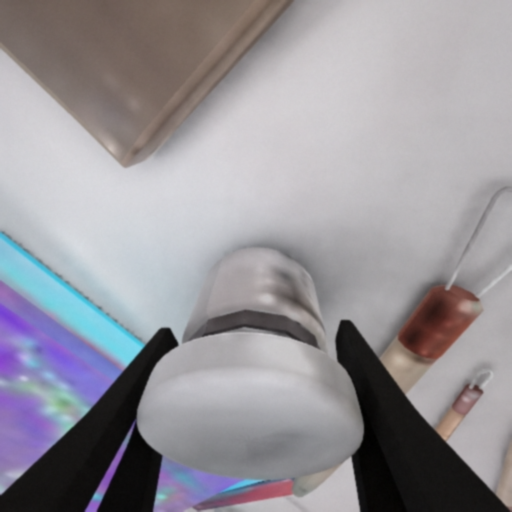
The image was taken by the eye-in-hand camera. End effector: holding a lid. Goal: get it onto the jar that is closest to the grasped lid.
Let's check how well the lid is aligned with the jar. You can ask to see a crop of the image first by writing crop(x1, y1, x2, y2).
crop(130, 200, 410, 480)
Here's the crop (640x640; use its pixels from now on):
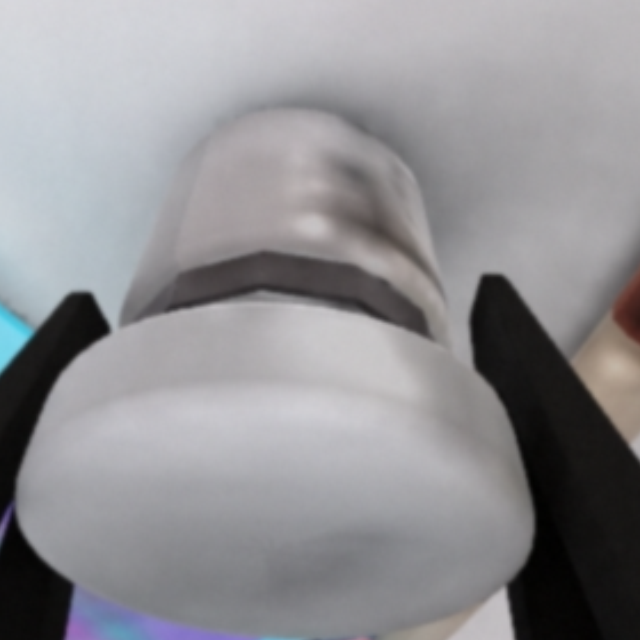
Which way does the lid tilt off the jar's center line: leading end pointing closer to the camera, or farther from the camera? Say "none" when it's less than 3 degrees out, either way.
Closer
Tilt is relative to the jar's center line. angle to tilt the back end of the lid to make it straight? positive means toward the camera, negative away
+3.9°
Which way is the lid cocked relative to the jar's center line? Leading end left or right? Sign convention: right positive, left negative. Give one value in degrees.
-0.5
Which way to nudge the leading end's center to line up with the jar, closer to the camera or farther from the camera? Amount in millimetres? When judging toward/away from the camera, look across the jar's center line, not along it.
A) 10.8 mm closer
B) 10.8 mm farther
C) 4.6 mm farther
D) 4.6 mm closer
B
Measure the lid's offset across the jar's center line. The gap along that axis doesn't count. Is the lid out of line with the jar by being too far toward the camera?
Yes
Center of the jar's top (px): (281, 408)
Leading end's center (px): (276, 457)
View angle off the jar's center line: 54.5 degrees
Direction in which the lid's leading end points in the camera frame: [0.04, -0.55, 0.83]
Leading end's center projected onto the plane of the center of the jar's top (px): (282, 363)
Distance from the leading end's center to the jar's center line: 10.8 mm
